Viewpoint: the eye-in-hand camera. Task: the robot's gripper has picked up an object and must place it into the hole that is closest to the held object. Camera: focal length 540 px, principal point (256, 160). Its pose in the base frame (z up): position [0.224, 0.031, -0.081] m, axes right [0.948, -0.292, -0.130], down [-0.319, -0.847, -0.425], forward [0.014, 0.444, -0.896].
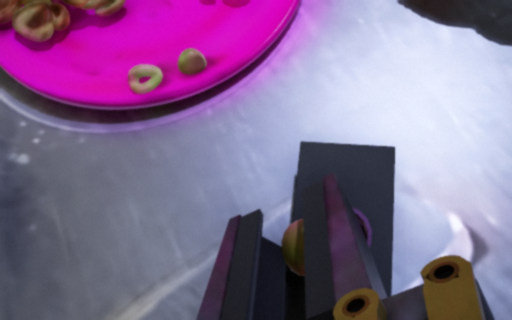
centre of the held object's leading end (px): (307, 248)
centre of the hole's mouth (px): (342, 239)
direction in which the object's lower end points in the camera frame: [0.21, 0.39, 0.90]
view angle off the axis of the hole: 17°
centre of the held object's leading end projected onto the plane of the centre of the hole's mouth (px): (307, 250)
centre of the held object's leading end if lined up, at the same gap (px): (342, 236)
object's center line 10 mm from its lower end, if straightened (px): (305, 239)
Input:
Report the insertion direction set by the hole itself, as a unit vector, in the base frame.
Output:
[0.00, 0.00, -1.00]
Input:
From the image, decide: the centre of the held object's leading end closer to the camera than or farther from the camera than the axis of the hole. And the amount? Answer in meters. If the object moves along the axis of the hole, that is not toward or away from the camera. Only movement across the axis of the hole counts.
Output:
closer, 0.0037 m
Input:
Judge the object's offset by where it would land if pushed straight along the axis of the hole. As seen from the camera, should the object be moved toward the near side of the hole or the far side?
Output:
far
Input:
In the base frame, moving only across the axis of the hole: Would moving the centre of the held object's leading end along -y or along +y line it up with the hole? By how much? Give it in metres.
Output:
-y, 0.0002 m
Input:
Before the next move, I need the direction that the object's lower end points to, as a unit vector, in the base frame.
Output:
[0.09, 0.01, -1.00]
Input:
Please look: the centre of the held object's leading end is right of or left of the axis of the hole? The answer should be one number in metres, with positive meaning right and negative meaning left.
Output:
-0.0127
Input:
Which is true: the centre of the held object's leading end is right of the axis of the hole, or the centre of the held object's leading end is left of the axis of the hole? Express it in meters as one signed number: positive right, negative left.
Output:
-0.0127
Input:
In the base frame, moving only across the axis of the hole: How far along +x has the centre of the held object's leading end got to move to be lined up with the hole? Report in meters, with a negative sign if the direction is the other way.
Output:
0.0133
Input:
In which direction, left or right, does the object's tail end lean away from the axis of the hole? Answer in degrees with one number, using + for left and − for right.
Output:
5
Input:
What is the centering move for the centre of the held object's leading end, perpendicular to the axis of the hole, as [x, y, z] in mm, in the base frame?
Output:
[13.3, -0.2, 0.0]
